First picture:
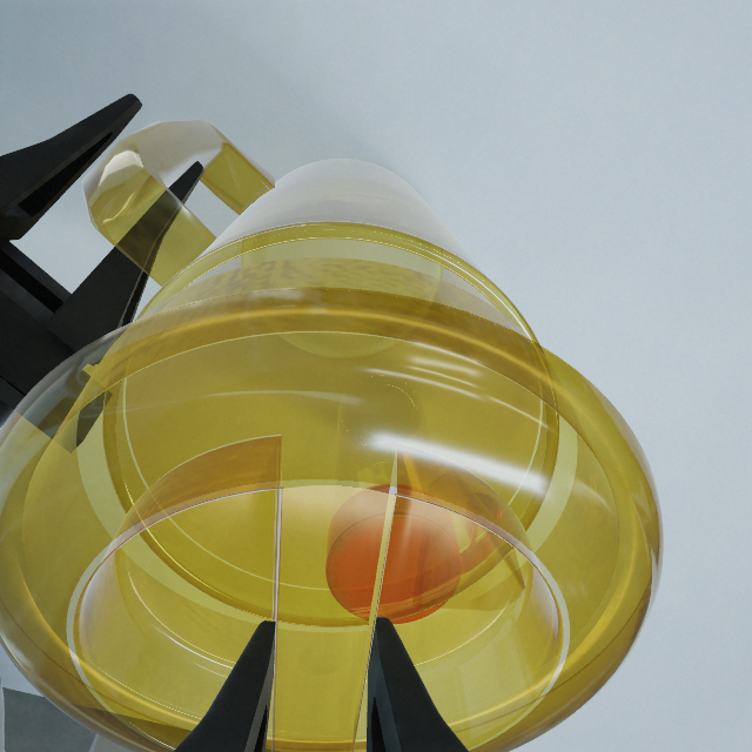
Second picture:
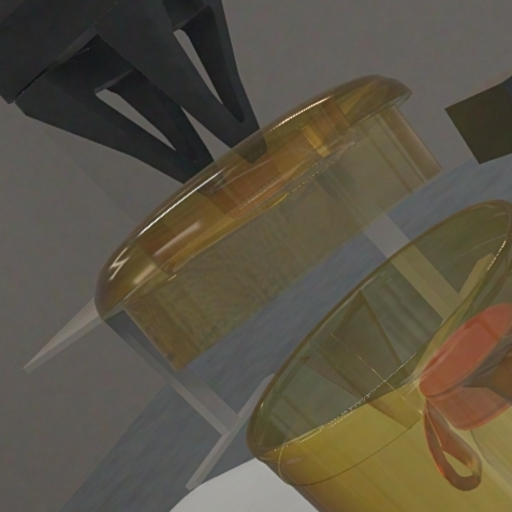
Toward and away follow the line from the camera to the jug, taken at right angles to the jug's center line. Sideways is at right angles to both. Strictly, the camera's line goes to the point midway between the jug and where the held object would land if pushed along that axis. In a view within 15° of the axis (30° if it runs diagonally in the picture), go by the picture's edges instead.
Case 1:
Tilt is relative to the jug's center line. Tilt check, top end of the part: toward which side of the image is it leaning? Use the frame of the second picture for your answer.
Right
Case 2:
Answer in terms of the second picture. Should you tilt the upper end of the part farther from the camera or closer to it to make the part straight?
closer
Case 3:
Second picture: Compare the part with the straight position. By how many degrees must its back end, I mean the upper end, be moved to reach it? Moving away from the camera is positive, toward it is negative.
-9.8°
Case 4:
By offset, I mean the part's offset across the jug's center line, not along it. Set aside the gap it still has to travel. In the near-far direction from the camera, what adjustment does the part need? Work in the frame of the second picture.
Move it farther from the camera.
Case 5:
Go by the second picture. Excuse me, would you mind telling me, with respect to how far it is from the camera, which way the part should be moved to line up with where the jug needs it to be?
Farther from the camera
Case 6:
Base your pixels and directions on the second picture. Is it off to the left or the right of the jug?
left
